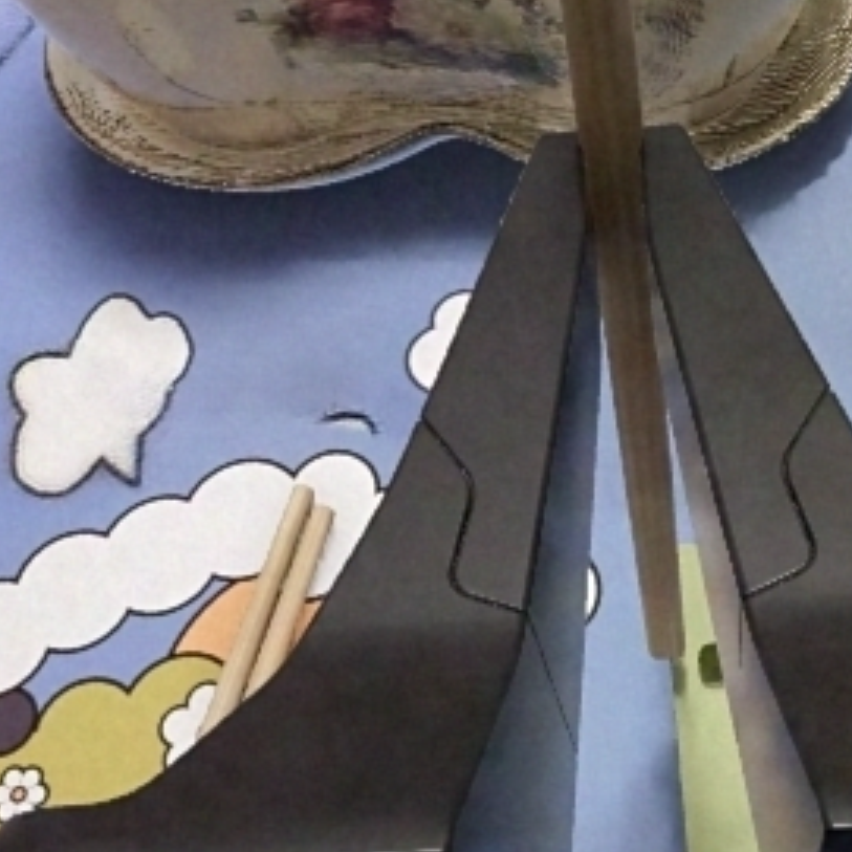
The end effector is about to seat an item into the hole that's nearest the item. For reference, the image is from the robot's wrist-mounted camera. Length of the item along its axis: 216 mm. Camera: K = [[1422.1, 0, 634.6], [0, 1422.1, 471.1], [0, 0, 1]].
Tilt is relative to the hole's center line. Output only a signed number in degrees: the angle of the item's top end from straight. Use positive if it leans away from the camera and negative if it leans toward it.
2
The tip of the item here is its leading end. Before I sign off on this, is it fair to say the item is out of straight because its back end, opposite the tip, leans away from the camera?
Yes
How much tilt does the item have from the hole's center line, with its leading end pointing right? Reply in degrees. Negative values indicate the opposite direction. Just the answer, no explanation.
-2
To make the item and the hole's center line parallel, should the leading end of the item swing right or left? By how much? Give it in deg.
2° right
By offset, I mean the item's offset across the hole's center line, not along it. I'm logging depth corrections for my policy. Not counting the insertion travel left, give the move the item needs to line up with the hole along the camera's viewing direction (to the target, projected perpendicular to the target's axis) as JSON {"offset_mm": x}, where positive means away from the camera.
{"offset_mm": -2}
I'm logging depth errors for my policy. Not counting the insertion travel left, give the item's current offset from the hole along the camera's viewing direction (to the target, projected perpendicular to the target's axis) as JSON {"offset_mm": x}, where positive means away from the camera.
{"offset_mm": 2}
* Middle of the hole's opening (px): (723, 665)
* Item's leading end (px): (666, 643)
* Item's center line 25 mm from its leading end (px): (660, 585)
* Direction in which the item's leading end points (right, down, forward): [0.06, 0.46, 0.89]
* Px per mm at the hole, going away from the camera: 5.5
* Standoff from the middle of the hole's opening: 11 mm
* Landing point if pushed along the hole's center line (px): (670, 662)
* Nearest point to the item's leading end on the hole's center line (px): (721, 645)
